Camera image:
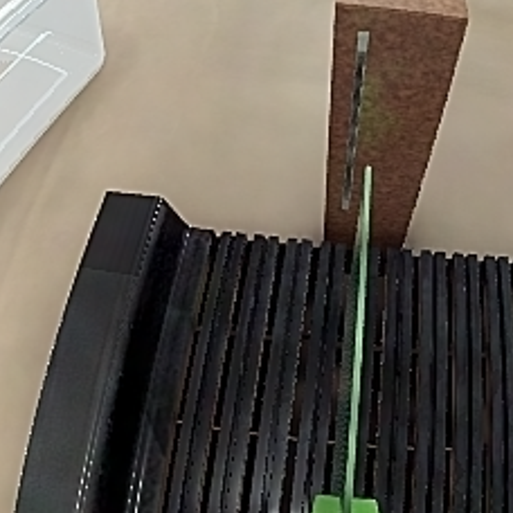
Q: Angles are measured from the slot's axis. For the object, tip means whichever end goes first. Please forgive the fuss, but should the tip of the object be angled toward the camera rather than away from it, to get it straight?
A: Yes
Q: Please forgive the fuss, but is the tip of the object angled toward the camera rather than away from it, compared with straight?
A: No
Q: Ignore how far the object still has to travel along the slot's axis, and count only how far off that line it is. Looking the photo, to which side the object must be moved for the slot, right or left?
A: Left
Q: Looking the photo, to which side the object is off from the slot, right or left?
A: Right
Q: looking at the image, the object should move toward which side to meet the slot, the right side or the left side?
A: the left side
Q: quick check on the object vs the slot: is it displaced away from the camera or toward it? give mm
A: away from the camera, 22.2 mm
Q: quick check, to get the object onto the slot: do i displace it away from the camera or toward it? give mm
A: toward the camera, 22.2 mm
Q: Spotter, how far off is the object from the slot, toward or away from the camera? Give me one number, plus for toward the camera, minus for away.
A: -22.2 mm
